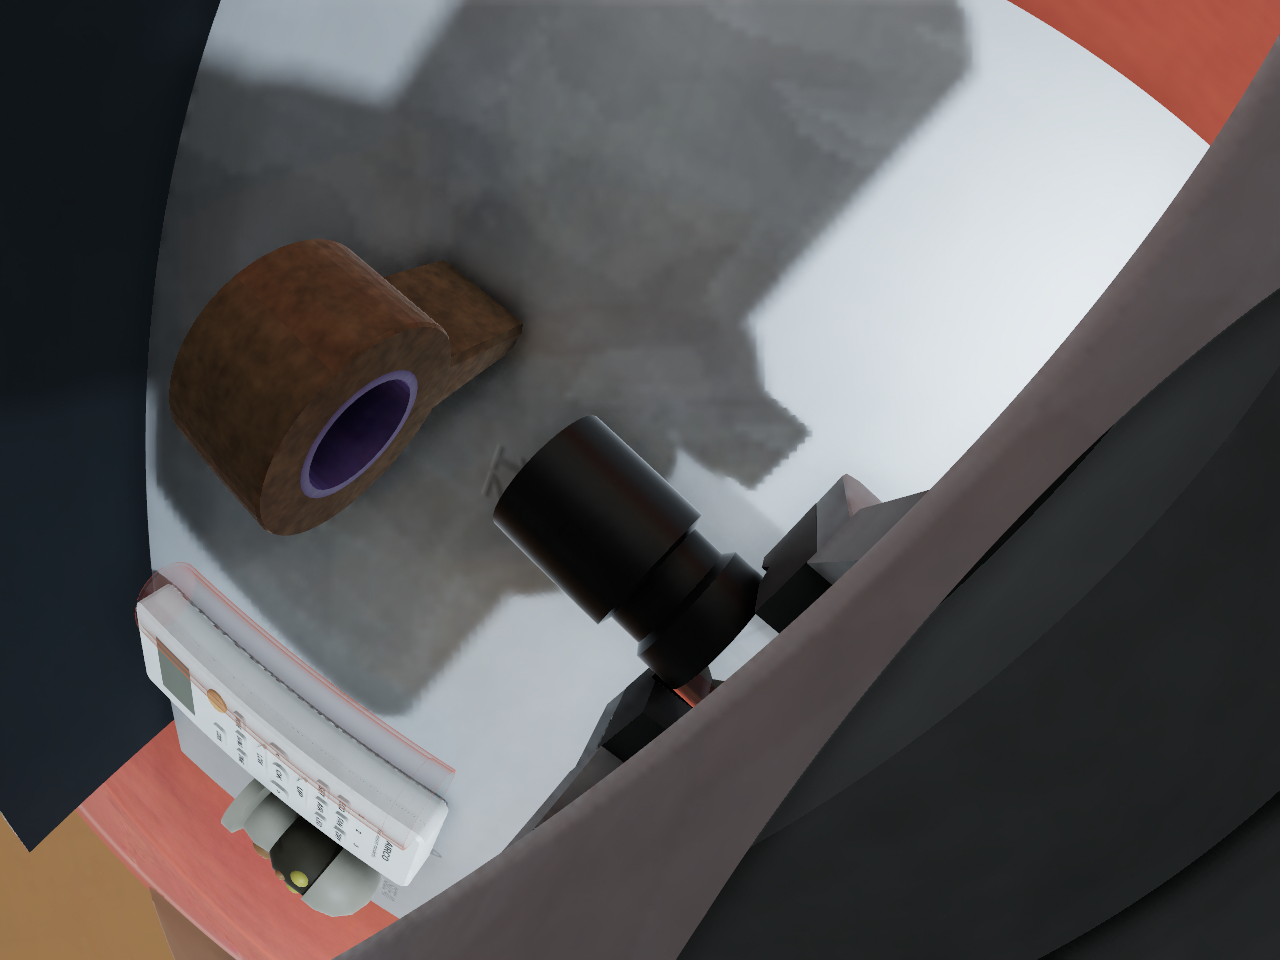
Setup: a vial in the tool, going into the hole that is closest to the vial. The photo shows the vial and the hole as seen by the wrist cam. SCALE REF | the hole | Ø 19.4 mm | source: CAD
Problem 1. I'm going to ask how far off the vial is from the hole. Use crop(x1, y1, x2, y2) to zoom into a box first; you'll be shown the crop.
crop(190, 80, 790, 680)
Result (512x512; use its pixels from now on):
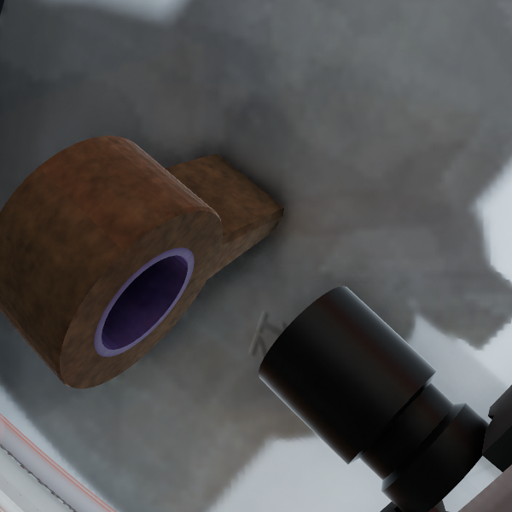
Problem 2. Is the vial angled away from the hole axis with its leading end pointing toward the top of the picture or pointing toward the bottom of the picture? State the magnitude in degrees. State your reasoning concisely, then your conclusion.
Leading end at [304, 333]
30 mm back along its center line: [453, 474]
If it were straight, that would be at [459, 462]
The difference has a component of 14.5 px toward the bottom of the picture
At about 6.8 px/mm, that's 14.5 / 6.8 = 2.1 mm
Its rear end leans asin(2.1 / 30) = 4° that way, so its leading end points toward the top of the picture
Answer: up, 4°
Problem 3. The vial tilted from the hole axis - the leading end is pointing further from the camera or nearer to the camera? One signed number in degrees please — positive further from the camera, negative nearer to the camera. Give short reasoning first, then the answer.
If it were straight, the vial would be seen about 82° from end-on
It's seen about 76° from end-on
Its rear end leans 82 - 76 = 6° nearer to the camera, so its leading end points further from the camera
Answer: 6
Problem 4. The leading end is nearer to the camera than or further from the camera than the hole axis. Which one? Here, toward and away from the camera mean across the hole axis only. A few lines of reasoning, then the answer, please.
Leading end at [304, 333], hole at [145, 303]
Gap along the axis ≈ 23.6 mm
Pushed straight in, it lands at [191, 236]
Its miss has a component of 9.9 px nearer to the camera
Scale that way ≈ 2.41 px/mm
Offset = 9.9 / 2.41 = 4.1 mm
Answer: nearer
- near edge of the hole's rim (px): [124, 290]
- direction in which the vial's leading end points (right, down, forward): [-0.73, -0.68, 0.12]
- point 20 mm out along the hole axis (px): [234, 385]
